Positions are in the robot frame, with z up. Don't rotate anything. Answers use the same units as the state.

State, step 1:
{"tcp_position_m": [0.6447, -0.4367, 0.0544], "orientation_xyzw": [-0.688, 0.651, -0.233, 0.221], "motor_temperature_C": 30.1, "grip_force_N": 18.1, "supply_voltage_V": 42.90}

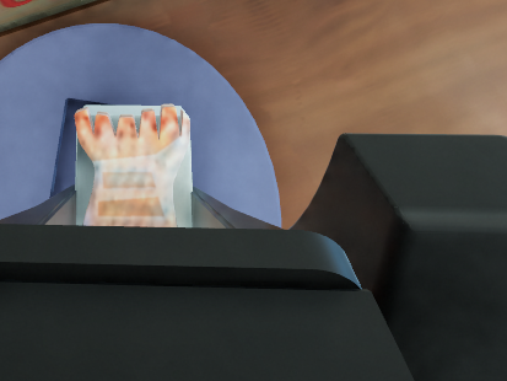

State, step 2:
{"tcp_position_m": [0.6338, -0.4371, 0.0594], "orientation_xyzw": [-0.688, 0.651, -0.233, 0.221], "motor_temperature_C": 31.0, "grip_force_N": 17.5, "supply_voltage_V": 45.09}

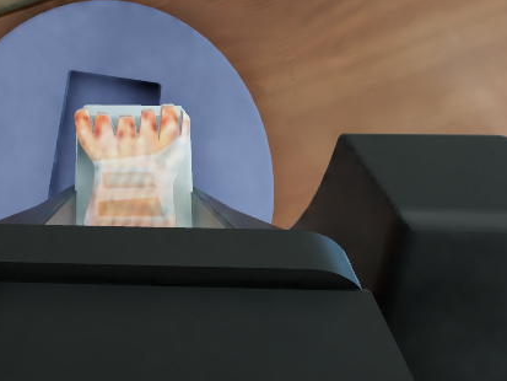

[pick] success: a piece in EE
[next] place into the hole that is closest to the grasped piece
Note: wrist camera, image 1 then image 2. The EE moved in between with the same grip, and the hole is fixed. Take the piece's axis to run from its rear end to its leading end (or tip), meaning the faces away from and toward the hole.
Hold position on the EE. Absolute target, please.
[0.6338, -0.4371, 0.0594]
